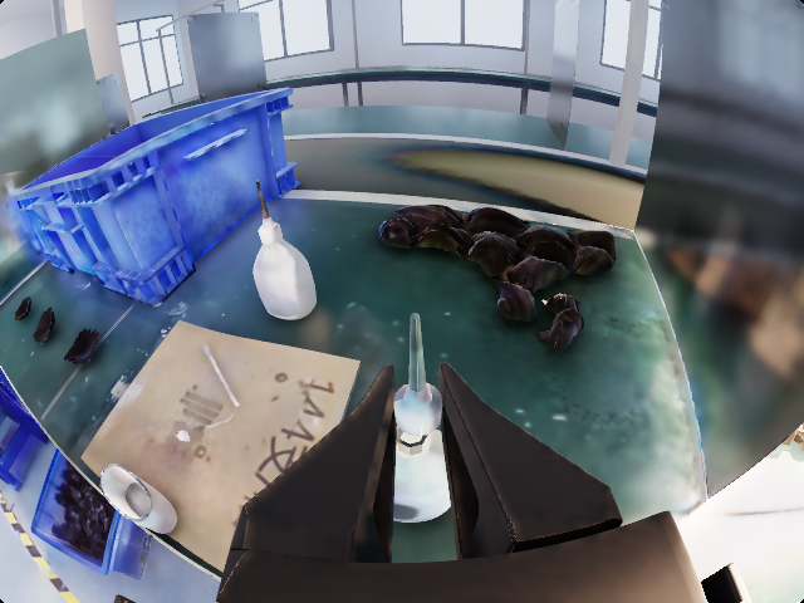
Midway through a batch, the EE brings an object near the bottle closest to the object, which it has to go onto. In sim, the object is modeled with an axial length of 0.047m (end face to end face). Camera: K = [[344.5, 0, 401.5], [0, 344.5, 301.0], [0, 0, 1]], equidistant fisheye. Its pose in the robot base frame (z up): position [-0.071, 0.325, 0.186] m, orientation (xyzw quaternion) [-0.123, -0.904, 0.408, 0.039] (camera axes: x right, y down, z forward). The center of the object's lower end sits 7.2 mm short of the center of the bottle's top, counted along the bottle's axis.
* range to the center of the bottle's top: 12.6 cm
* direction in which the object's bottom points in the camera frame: [0.05, 0.77, 0.64]
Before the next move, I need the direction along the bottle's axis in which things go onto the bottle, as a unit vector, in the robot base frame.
[0.00, 0.00, -1.00]
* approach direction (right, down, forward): [0.03, 0.75, 0.66]
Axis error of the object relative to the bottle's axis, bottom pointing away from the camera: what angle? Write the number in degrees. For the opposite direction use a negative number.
-2
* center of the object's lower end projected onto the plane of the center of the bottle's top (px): (418, 425)
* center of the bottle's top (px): (411, 432)
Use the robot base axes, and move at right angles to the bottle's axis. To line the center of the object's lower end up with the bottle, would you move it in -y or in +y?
+y
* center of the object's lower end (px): (418, 416)
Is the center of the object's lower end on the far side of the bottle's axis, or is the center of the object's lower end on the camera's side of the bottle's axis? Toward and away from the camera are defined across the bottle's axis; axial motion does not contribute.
far side
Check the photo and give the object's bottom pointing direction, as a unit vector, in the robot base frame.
[-0.01, 0.04, -1.00]
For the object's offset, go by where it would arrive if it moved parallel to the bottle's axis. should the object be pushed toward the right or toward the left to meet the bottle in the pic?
toward the left
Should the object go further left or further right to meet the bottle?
left
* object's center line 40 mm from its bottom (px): (415, 335)
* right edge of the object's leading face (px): (442, 415)
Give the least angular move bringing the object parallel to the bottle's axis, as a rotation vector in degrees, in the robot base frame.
[-2, -1, 0]
